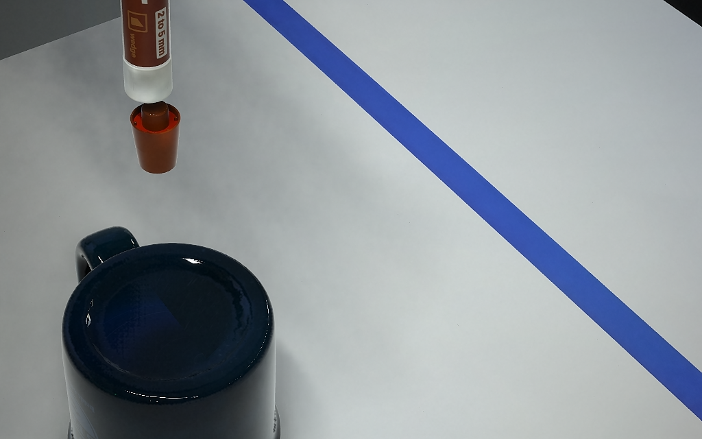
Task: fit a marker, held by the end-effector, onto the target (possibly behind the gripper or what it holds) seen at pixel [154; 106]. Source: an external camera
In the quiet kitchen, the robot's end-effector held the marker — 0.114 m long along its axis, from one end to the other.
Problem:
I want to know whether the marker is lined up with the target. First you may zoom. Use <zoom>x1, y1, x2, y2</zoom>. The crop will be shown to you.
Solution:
<zoom>60, 0, 210, 150</zoom>
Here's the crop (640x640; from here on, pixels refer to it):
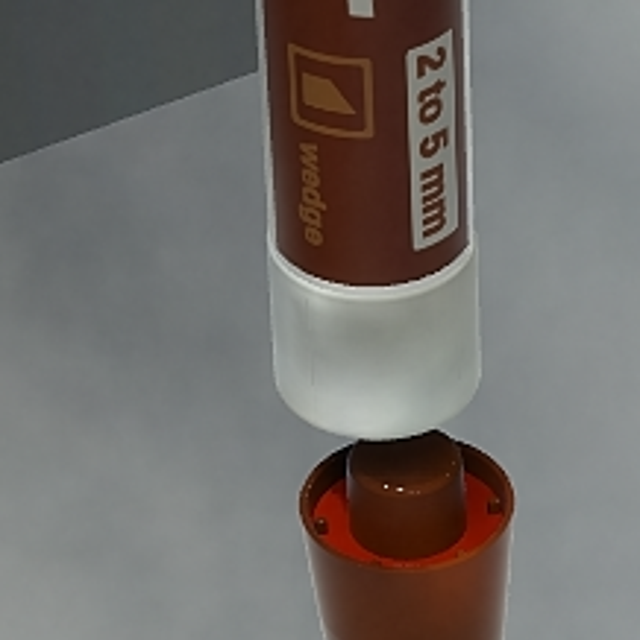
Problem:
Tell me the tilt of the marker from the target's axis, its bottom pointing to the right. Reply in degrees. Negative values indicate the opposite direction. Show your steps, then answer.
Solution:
Bottom at x=378, y=376
30 mm back along its center line: x=366, y=99
If it were straight, that would be at x=360, y=98
The difference has a component of 5.4 px to the right
At about 12.11 px/mm, that's 5.4 / 12.11 = 0.4 mm
Its back end leans asin(0.4 / 30) = 1° that way, so its bottom points to the left
Answer: -1
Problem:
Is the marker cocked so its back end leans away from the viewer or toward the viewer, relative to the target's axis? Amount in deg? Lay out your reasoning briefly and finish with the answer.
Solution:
If it were straight, the marker would be seen about 51° from end-on
It's seen about 50° from end-on
Its back end leans 51 - 50 = 1° toward the viewer, so its bottom points away from the viewer
Answer: 1° toward
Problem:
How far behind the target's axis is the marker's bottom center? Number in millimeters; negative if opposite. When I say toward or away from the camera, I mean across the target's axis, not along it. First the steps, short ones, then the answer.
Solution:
Bottom at x=378, y=376, target at x=404, y=454
Gap along the axis ≈ 6.8 mm
Pushed straight on, it lands at x=381, y=435
Its miss has a component of 20.2 px away from the viewer
Scale that way ≈ 7.29 px/mm
Offset = 20.2 / 7.29 = 2.8 mm
Answer: 2.8
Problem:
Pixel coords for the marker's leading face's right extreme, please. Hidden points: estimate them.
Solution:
x=480, y=372
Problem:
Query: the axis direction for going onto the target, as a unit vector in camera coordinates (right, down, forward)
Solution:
[-0.07, 0.70, 0.71]
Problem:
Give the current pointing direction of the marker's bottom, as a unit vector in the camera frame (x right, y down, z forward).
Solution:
[-0.08, 0.70, 0.71]
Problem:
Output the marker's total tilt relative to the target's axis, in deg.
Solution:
1
